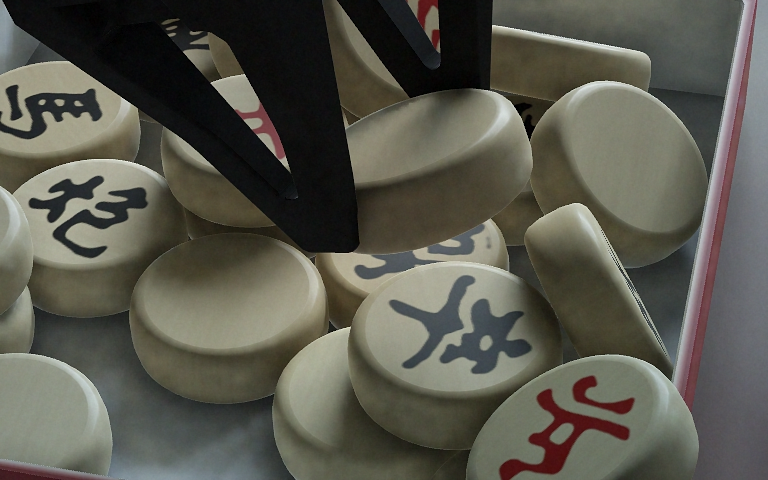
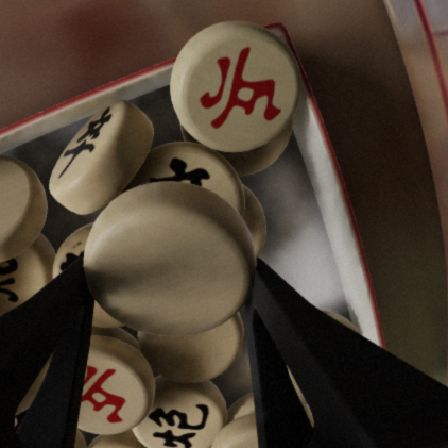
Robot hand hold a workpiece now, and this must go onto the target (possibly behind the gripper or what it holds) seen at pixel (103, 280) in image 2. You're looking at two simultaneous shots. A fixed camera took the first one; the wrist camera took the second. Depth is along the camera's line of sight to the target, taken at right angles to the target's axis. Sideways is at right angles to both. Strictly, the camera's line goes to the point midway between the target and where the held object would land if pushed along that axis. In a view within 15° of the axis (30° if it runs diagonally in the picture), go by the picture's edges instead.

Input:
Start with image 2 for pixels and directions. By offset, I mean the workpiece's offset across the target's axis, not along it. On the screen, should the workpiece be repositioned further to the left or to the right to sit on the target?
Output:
It should be repositioned further to the left.
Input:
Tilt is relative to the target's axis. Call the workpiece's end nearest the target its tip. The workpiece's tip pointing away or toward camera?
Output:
toward
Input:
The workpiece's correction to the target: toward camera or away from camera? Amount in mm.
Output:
Away from camera, 34.5 mm.
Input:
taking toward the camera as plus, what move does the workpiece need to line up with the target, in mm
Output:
-34.5 mm
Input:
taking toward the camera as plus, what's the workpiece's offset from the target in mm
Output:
+34.5 mm
